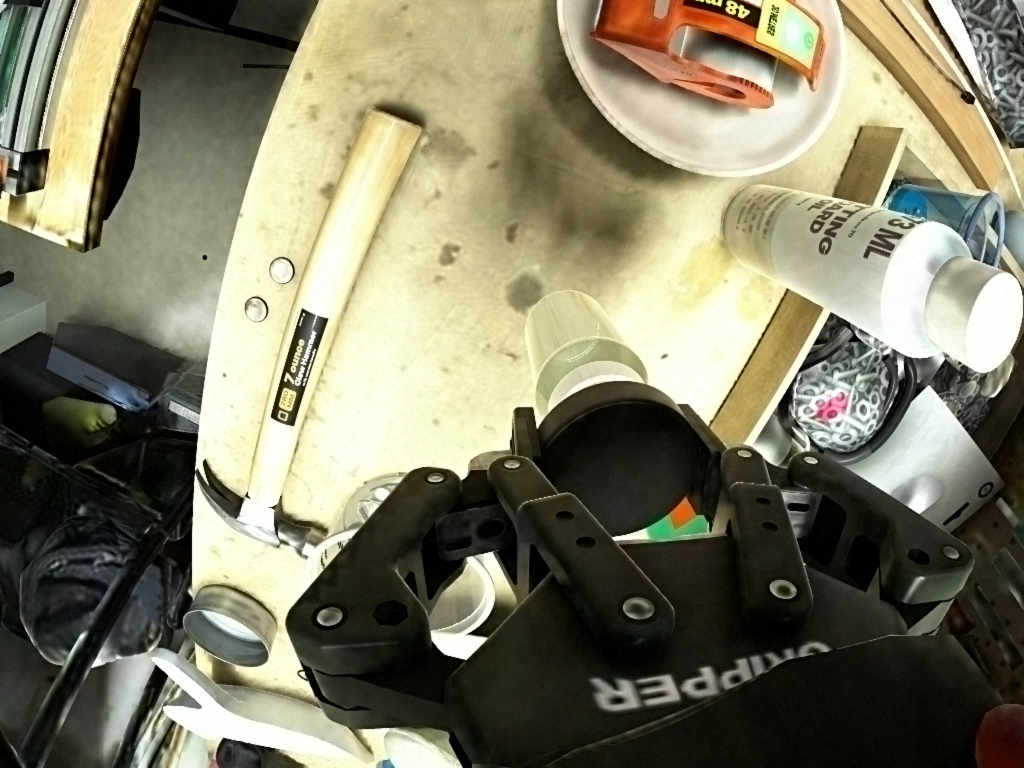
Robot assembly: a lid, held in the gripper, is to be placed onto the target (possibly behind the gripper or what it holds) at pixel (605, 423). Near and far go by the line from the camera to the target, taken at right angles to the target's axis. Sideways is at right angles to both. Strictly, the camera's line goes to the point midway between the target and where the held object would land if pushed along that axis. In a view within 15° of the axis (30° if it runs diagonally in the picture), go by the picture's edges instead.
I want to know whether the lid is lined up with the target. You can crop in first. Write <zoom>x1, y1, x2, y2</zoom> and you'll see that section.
<zoom>490, 290, 790, 590</zoom>
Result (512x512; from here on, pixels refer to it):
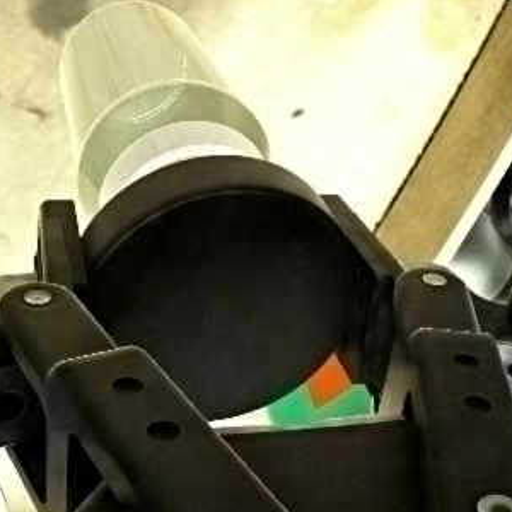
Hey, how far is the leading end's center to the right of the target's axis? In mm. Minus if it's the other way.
-2.0
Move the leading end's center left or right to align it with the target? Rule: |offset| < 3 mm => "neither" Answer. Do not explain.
neither
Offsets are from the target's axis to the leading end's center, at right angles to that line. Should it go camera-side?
No.
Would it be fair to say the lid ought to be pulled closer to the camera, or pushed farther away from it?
pushed
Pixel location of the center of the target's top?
(197, 228)
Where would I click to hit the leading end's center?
(206, 279)
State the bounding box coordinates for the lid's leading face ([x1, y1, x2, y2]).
[66, 153, 338, 384]
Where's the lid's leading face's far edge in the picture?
(243, 373)
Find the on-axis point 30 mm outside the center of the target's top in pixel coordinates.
(229, 309)
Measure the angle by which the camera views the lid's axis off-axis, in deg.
37°
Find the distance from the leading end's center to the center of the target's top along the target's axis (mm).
33.0 mm
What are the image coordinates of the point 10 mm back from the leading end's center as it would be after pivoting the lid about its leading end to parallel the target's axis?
(219, 312)
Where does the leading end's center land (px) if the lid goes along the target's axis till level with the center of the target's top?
(172, 192)
